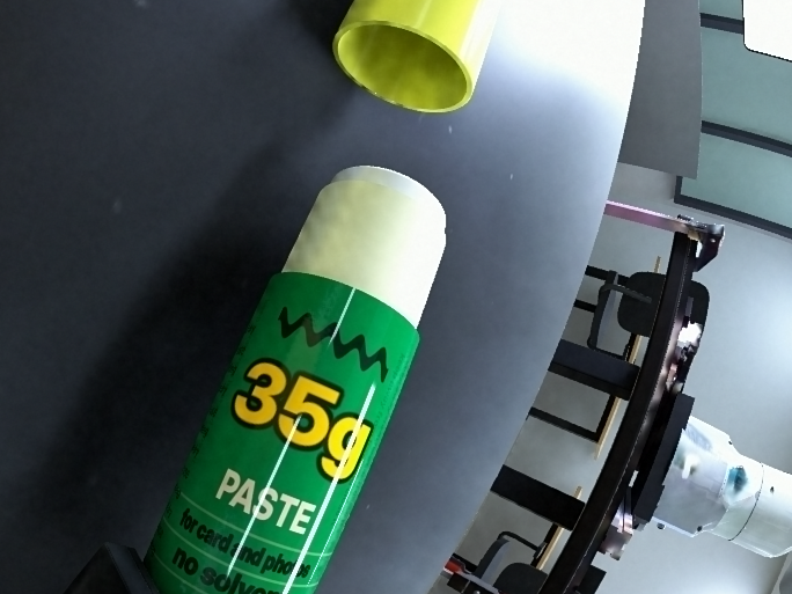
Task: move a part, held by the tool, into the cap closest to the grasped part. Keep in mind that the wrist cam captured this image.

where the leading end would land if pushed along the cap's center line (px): [428, 102]
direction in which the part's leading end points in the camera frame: [0.40, -0.89, 0.23]
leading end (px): [388, 204]
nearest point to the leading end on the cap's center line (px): [355, 176]
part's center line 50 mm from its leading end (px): [289, 439]
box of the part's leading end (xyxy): [331, 163, 446, 238]

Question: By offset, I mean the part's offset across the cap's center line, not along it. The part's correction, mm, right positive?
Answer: -7.8 mm
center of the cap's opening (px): [401, 70]
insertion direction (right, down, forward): [0.39, -0.92, -0.01]

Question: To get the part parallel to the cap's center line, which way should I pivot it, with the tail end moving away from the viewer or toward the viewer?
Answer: away
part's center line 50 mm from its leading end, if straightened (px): [292, 432]

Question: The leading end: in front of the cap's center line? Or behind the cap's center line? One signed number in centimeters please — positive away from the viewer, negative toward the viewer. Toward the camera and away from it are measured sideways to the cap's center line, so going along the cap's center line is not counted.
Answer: 0.80

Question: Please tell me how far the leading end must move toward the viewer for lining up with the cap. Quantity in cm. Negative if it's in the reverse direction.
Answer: 0.80
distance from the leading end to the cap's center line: 1.12 cm
